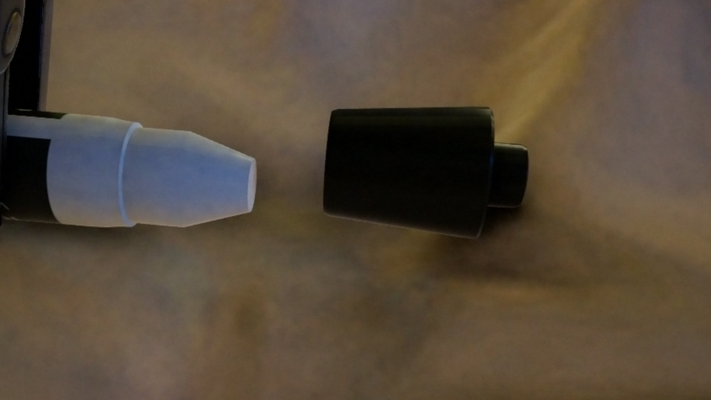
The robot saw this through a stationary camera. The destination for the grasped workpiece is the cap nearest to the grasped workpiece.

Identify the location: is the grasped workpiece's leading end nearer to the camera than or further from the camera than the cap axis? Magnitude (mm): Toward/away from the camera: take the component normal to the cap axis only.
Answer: Hard to tell from this view: probably between 9.0 mm nearer and 2.0 mm further. A closer look or another angle would help.
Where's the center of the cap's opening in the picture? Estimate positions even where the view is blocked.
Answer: (328, 162)
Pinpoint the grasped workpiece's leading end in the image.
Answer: (252, 185)
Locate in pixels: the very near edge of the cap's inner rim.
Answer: (325, 161)
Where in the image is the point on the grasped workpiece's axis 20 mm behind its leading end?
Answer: (122, 174)
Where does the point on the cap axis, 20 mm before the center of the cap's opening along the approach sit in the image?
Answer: (198, 153)
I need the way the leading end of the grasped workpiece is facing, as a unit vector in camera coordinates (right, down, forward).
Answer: [0.99, 0.10, -0.10]
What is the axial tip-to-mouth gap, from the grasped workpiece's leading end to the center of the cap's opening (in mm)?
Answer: 11.0
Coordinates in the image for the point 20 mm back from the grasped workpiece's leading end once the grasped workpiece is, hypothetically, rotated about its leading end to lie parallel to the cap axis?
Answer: (122, 175)
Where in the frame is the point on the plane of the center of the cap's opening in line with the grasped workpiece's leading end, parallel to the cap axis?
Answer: (325, 190)
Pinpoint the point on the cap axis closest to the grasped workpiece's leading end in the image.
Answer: (256, 157)
